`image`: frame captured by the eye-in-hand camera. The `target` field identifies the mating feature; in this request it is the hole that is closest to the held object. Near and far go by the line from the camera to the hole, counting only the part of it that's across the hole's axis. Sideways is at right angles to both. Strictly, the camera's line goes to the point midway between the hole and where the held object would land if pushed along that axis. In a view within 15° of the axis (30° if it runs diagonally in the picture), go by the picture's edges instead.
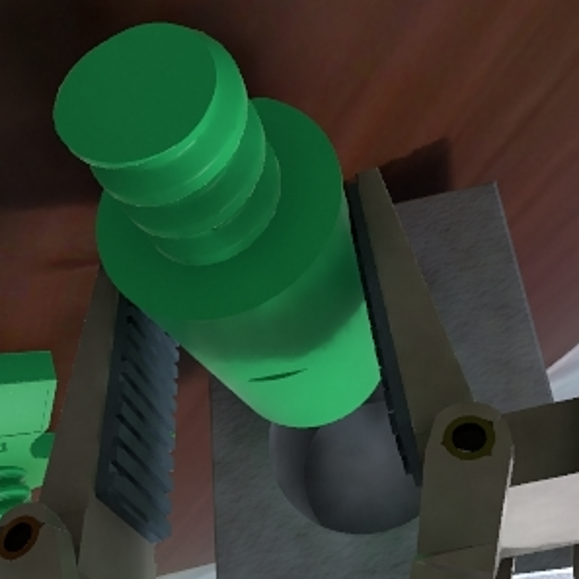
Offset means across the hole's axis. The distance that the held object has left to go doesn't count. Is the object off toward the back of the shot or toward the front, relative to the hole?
Toward the back
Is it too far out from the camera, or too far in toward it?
Too far out from the camera, 27 mm.
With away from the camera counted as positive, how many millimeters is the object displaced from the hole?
27 mm
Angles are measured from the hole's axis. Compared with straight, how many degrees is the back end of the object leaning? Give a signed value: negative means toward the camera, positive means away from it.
-3°
